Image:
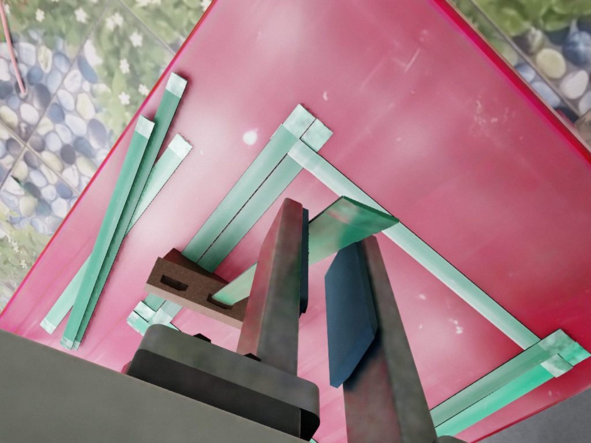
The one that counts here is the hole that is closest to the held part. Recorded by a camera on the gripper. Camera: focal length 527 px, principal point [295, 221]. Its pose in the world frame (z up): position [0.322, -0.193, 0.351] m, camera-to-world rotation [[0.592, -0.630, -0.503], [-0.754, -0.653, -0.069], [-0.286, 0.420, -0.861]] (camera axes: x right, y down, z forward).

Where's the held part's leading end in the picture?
[221, 301]
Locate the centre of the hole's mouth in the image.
[220, 302]
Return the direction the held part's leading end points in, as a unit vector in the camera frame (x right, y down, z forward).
[-0.26, 0.22, 0.94]
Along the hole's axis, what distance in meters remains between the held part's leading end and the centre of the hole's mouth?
Hard to tell from nearly end-on: about 0.0000 to 0.0210 m. A look from the side would settle it.
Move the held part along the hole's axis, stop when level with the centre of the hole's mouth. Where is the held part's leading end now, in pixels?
[219, 302]
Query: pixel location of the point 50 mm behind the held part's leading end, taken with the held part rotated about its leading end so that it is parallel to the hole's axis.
[236, 290]
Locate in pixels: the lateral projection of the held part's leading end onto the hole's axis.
[221, 301]
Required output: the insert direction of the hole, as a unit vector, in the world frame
[-0.82, 0.00, -0.57]
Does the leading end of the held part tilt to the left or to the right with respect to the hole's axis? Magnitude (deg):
Right, 4°
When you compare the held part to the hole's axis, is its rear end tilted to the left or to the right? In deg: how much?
Left, 4°
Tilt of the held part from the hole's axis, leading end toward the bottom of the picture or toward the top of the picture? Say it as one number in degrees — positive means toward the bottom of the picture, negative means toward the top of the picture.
-4
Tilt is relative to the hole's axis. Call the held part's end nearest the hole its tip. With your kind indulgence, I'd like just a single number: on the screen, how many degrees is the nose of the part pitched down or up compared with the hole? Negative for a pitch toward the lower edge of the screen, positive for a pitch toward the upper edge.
+4°
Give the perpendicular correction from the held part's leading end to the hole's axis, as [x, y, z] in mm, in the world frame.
[0.0, -0.2, 0.0]
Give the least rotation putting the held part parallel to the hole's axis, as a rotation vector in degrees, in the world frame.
[0, 5, -1]
